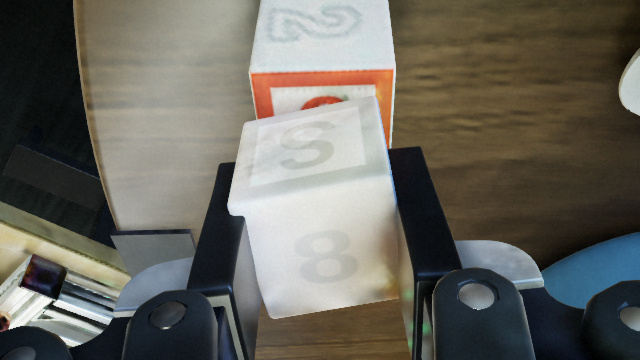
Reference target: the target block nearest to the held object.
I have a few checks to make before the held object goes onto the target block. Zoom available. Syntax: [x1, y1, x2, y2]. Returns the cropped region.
[150, 0, 470, 320]
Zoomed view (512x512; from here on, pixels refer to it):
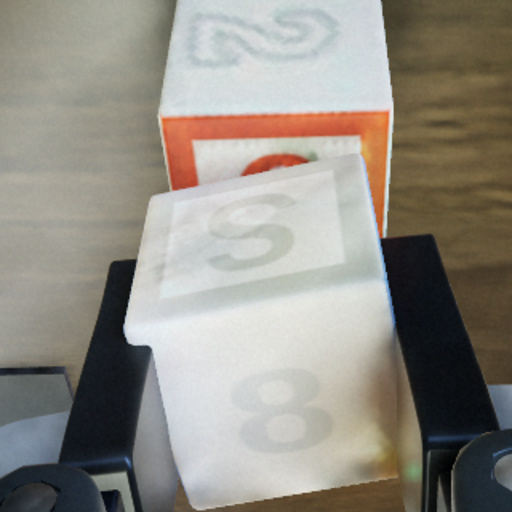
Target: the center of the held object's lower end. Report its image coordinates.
(277, 263)
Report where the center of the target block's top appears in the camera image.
(279, 200)
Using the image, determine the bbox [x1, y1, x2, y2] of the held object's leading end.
[147, 148, 395, 362]
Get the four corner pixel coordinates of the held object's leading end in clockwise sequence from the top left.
(147, 192), (362, 148), (395, 327), (204, 362)
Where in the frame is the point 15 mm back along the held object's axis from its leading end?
(278, 326)
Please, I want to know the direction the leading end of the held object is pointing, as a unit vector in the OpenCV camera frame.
[0.00, -0.55, 0.84]
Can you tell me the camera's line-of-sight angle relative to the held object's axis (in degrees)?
31.7 deg
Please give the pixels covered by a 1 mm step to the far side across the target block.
5.5
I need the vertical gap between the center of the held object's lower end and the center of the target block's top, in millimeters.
4 mm
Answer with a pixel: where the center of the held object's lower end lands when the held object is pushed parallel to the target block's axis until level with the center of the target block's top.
(277, 240)
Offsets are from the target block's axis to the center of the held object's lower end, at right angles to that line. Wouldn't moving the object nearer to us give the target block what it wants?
Yes
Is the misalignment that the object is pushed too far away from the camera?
Yes
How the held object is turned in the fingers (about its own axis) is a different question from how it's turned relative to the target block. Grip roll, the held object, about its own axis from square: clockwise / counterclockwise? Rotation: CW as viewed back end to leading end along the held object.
Counterclockwise
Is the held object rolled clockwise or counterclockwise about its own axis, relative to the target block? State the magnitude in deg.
Counterclockwise, 10.3 deg
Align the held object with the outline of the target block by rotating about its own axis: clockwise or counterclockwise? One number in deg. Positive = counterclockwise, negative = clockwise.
-10.3
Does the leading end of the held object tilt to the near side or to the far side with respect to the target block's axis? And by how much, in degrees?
Far side, 14.1 deg
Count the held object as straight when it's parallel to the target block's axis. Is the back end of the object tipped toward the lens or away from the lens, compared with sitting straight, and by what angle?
Toward the lens, 14.1°
